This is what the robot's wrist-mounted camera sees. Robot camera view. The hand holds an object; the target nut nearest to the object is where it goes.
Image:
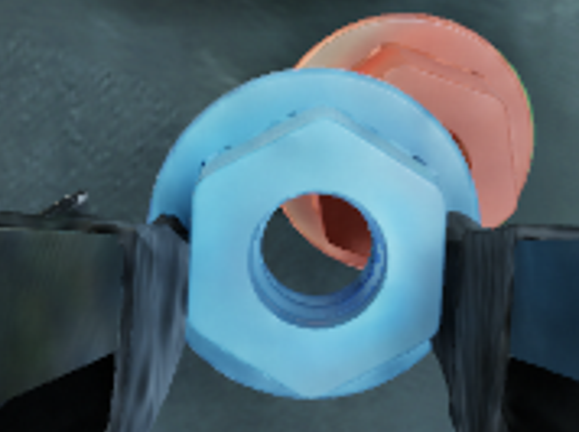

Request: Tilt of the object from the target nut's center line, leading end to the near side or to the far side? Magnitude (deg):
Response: far side, 9°
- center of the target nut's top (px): [417, 174]
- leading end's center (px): [315, 231]
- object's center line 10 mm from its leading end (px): [317, 252]
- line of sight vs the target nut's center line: 20°
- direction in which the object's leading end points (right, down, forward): [-0.08, -0.04, 1.00]
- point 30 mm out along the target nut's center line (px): [468, 270]
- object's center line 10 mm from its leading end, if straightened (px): [323, 267]
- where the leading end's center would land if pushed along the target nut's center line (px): [304, 181]
